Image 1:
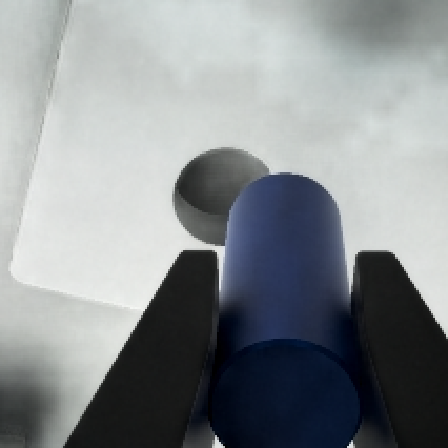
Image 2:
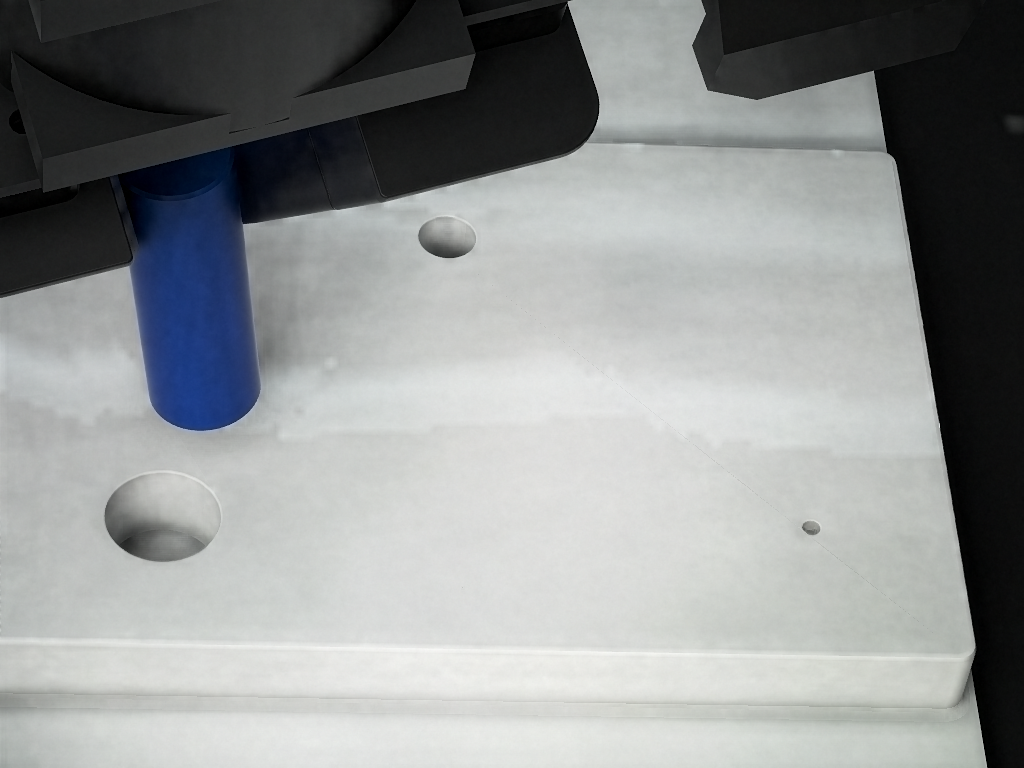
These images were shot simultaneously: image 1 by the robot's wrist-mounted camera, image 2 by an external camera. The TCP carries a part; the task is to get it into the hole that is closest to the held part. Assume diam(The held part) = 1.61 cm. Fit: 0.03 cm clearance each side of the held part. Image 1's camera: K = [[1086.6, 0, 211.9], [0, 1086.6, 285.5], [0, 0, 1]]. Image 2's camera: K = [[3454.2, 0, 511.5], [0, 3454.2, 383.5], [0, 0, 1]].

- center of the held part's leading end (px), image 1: [284, 225]
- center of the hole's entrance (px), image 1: [225, 197]
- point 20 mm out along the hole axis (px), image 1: [234, 247]
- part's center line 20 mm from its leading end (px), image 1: [284, 286]
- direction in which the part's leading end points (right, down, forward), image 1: [0.06, -0.44, 0.90]
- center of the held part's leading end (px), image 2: [205, 389]
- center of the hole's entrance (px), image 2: [163, 515]
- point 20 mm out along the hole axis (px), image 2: [164, 426]
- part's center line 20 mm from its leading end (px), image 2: [192, 297]
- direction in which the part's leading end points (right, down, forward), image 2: [0.02, 0.64, 0.77]
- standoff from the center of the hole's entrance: 21.6 mm
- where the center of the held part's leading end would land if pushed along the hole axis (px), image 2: [202, 485]
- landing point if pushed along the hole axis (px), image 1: [269, 173]
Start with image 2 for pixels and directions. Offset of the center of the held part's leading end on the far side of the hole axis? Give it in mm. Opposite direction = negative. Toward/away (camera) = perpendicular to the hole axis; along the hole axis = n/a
+5.8
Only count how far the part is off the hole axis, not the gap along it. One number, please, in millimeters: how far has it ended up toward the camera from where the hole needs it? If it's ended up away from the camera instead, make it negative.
-5.8 mm
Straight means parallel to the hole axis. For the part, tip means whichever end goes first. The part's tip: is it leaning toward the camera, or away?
away
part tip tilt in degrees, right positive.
6
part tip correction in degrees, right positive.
-6
